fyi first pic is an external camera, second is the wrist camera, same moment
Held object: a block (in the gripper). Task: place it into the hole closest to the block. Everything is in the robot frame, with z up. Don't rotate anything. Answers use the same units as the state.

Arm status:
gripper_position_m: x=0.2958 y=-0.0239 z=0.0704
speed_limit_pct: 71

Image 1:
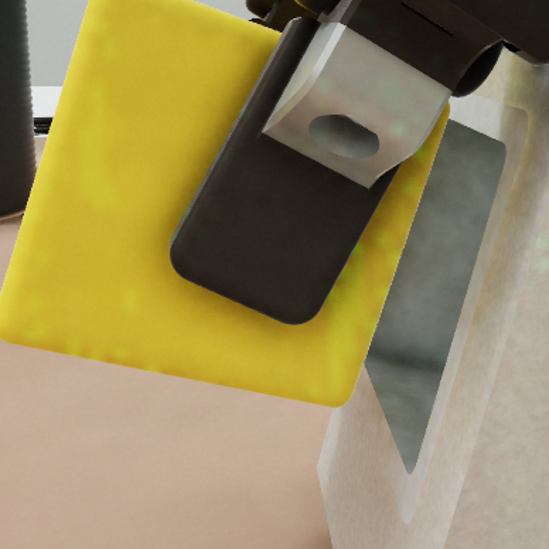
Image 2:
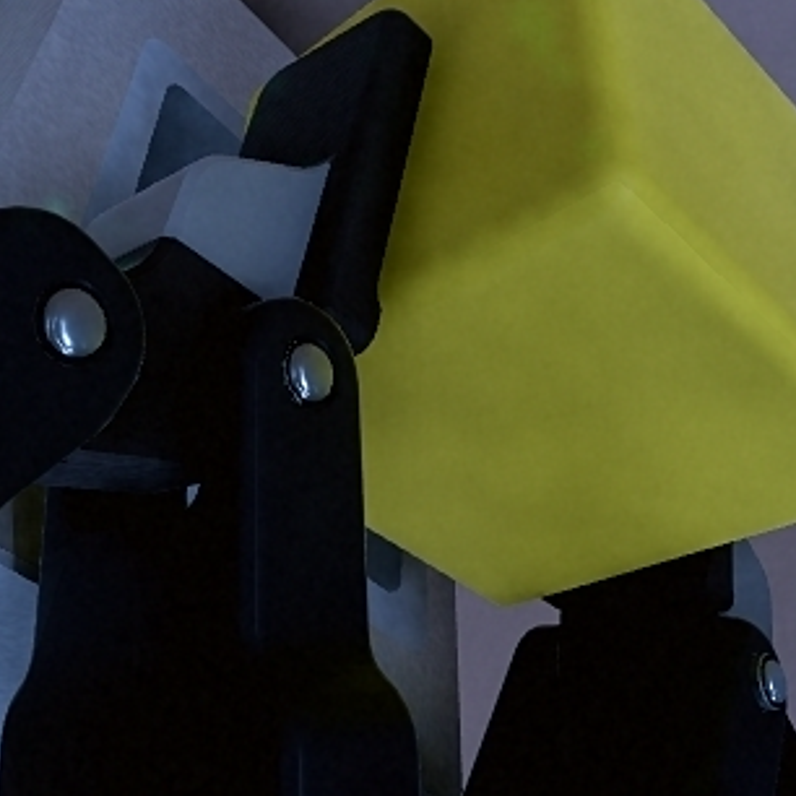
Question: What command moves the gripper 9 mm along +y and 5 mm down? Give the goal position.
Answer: x=0.2958 y=-0.0149 z=0.0654
